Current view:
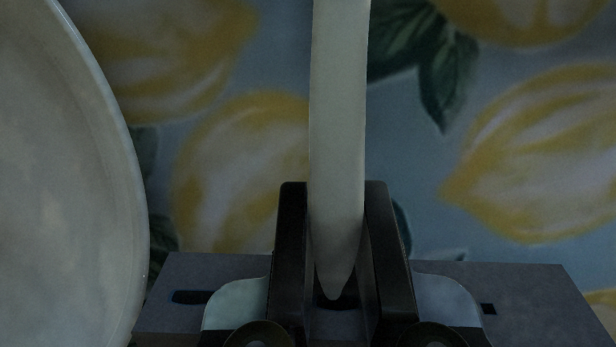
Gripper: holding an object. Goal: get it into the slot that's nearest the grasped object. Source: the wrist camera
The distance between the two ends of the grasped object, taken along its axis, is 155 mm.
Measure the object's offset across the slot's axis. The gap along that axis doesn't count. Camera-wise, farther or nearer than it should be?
Farther
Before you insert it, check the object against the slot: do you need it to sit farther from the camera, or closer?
Closer
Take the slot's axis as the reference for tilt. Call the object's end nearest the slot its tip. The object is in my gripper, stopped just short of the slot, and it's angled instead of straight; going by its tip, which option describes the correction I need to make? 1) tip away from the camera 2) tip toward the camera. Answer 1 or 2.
1
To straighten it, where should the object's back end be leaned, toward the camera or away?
It should be leaned toward the camera.
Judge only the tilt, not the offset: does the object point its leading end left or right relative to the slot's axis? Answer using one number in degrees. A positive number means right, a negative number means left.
0
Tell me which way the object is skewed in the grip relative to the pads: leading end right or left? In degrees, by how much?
1° left
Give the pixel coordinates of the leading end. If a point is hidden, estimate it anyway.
(332, 295)
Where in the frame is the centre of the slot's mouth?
(337, 303)
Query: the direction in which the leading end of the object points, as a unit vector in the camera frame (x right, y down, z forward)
[0.01, 0.83, 0.56]
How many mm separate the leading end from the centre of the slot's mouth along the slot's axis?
0.8 mm
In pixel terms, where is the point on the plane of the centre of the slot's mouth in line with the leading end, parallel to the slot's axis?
(332, 297)
